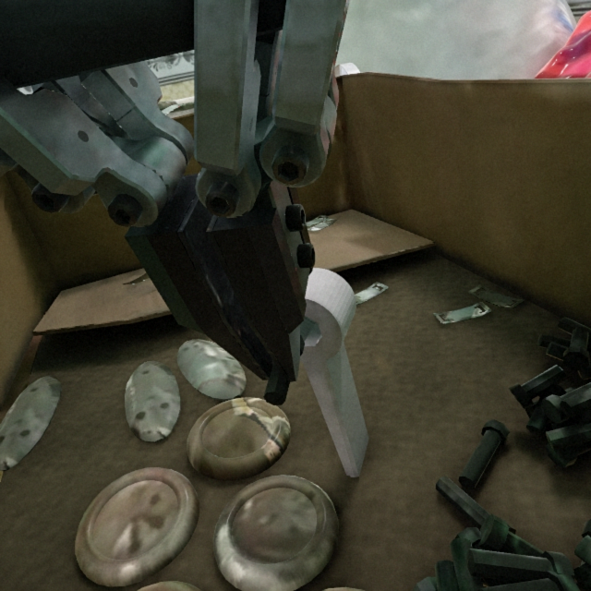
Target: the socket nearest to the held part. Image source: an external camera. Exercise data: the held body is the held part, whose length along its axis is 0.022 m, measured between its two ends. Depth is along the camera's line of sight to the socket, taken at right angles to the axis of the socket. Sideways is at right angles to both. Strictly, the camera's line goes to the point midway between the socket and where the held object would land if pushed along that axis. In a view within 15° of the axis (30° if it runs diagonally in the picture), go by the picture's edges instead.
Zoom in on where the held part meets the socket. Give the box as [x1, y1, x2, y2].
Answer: [220, 280, 370, 430]
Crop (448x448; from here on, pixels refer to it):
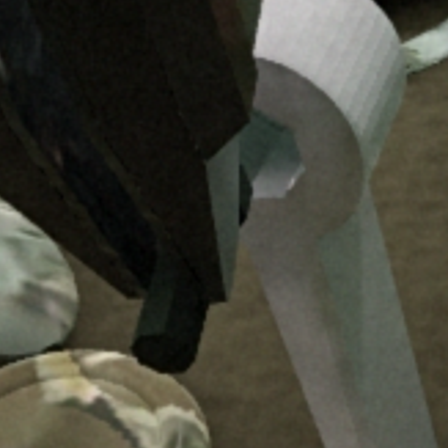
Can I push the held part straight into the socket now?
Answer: No. Tilt the held part's tail end 11 degrees left and 5 degrees towards the camera, pivoting on its leading end. Shift the held part 2 mm right. Then guide it straight in.
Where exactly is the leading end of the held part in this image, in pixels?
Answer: [208, 182]
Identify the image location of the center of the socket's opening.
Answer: [249, 154]
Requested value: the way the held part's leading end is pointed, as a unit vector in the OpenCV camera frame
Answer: [0.18, -0.64, 0.75]
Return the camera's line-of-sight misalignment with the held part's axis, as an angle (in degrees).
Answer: 47 degrees
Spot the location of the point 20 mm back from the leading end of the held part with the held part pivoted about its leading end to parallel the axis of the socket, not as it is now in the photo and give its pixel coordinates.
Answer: [134, 311]
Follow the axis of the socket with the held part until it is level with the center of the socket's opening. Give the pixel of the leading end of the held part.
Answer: [230, 143]
